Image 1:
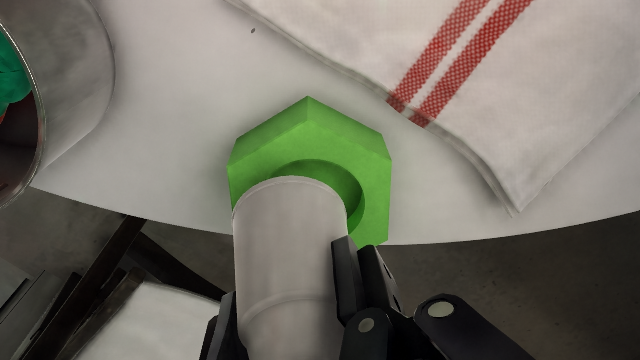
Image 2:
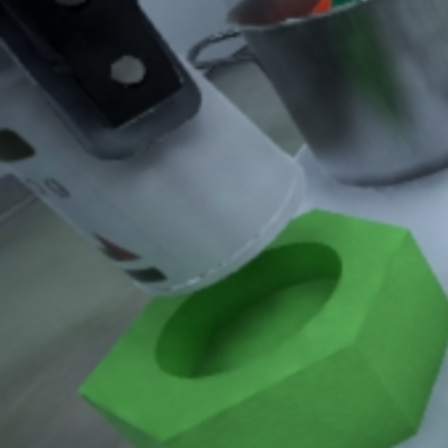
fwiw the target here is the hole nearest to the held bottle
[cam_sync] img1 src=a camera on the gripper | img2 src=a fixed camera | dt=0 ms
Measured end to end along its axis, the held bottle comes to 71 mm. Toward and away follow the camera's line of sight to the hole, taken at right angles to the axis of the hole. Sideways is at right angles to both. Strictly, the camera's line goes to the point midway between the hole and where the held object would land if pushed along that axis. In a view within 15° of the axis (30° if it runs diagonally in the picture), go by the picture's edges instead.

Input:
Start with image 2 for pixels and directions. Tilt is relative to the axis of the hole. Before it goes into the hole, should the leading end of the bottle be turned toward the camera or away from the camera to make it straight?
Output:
toward

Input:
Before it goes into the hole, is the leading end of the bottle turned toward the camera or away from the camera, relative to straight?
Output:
away

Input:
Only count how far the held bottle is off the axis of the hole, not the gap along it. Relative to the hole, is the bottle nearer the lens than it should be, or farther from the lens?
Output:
Farther

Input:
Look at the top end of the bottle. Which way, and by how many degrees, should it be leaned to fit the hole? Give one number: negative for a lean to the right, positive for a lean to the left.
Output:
-8°

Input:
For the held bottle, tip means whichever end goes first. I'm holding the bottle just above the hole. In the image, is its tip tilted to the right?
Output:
Yes

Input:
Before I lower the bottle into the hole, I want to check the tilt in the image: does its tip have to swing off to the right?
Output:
No

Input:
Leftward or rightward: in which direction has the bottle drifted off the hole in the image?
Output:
Rightward

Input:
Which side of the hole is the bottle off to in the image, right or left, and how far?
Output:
Right, 6 mm
